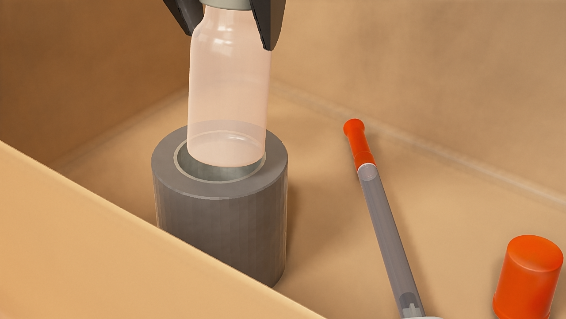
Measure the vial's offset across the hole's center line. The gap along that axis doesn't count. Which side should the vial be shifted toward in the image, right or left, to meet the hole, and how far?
Left, 1.7 mm
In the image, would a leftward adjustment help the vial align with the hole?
Yes
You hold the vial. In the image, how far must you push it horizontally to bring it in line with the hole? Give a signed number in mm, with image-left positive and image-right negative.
+1.7 mm
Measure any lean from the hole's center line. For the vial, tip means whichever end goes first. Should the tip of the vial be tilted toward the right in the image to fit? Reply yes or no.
yes
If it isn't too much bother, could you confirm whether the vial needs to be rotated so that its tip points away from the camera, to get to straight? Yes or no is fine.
Yes
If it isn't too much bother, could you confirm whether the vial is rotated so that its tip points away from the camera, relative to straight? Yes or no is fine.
No
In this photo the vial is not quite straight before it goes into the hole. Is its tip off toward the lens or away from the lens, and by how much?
Toward the lens, 12°
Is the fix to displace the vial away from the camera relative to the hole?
Yes
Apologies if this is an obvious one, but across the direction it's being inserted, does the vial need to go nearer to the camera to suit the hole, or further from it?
further
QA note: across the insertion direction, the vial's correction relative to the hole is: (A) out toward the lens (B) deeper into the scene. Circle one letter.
B
